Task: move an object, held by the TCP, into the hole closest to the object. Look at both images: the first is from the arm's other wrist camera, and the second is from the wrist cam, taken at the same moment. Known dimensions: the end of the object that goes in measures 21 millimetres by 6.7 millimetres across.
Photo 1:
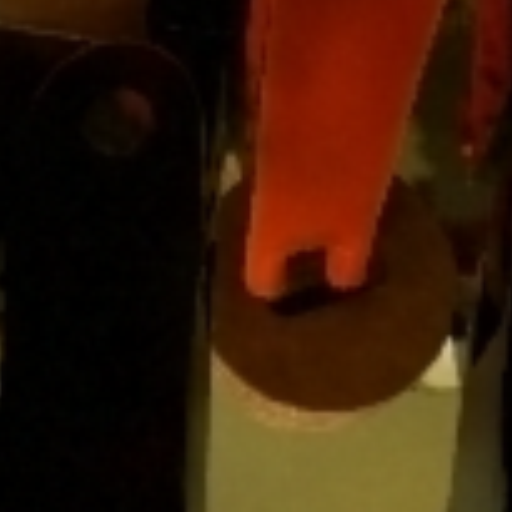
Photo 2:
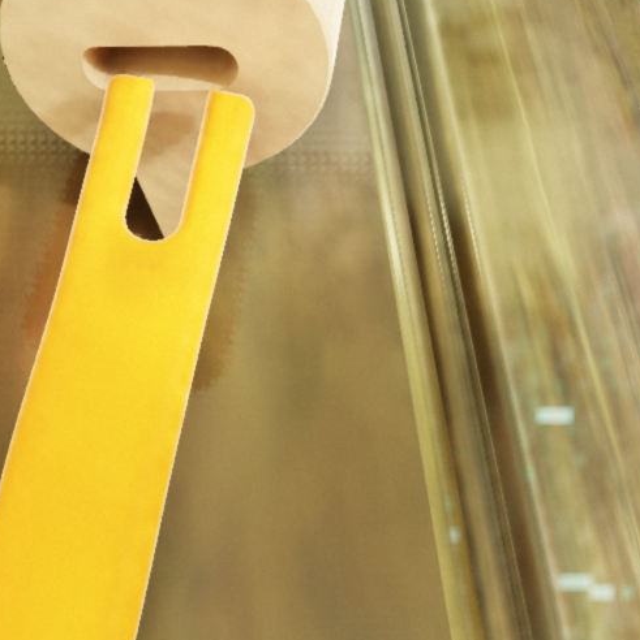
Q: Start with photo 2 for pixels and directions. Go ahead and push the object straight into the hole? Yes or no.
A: No. Tilt the object's rear end 7 deg nearer to the camera, pivoting on its leading end. Roll it 14 deg anticlockwise, as seen from its rear end. Shift the object 4 mm to the left. Then push it straight in.
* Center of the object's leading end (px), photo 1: [304, 278]
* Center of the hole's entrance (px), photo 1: [326, 280]
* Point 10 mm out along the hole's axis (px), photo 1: [330, 270]
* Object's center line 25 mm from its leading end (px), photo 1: [311, 231]
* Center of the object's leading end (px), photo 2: [182, 90]
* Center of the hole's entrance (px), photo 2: [158, 68]
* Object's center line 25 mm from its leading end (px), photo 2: [144, 246]
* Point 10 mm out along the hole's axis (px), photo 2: [143, 122]
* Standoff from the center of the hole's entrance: 3 mm
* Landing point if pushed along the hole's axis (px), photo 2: [186, 76]
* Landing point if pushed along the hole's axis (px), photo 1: [303, 280]
